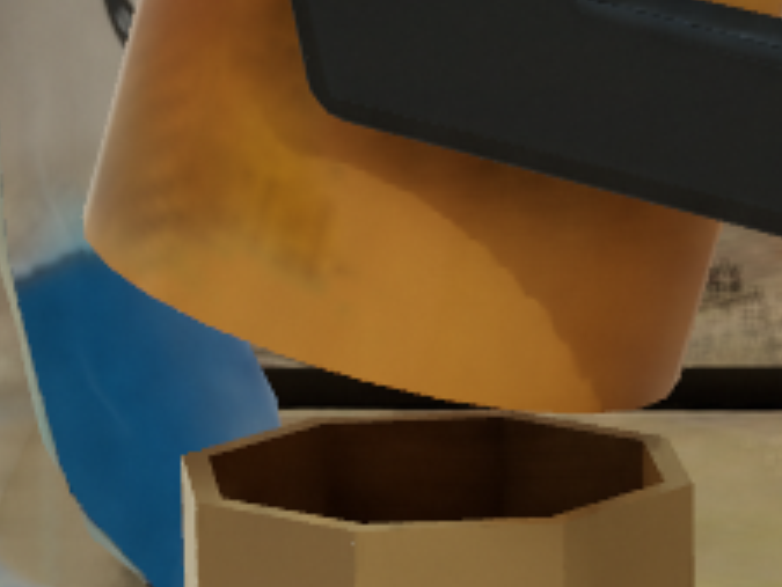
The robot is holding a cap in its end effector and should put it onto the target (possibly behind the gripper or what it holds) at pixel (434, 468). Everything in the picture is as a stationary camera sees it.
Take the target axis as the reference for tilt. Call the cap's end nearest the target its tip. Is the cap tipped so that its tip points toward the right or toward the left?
Its tip points toward the left.

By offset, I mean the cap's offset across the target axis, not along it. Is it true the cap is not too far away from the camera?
No

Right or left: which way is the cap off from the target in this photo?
It's off to the left.

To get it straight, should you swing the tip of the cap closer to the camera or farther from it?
closer

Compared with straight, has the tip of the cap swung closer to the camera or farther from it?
farther
